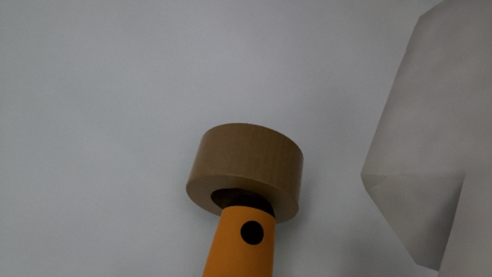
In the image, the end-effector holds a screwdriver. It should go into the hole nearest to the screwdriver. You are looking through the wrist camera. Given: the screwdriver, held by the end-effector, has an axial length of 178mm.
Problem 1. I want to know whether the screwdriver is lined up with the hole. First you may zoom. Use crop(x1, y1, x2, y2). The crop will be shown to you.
crop(180, 117, 340, 277)
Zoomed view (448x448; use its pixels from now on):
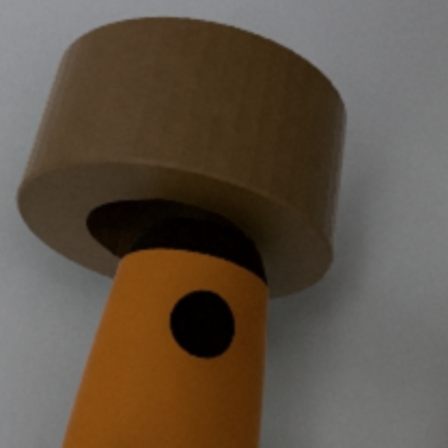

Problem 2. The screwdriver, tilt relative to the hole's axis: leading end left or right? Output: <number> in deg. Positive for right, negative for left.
0

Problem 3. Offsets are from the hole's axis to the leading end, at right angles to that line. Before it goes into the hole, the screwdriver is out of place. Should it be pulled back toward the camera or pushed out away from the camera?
Pushed out

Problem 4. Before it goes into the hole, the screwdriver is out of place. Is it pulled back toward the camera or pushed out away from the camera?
Pulled back

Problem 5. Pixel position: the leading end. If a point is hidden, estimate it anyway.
[201, 240]

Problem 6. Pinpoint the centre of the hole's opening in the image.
[171, 240]

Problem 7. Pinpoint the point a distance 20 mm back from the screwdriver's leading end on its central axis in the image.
[175, 374]

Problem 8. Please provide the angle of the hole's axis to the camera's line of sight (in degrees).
68°

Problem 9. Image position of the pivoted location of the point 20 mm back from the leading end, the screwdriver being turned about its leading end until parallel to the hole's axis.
[175, 374]

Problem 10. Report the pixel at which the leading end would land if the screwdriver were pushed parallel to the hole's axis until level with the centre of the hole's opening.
[202, 232]
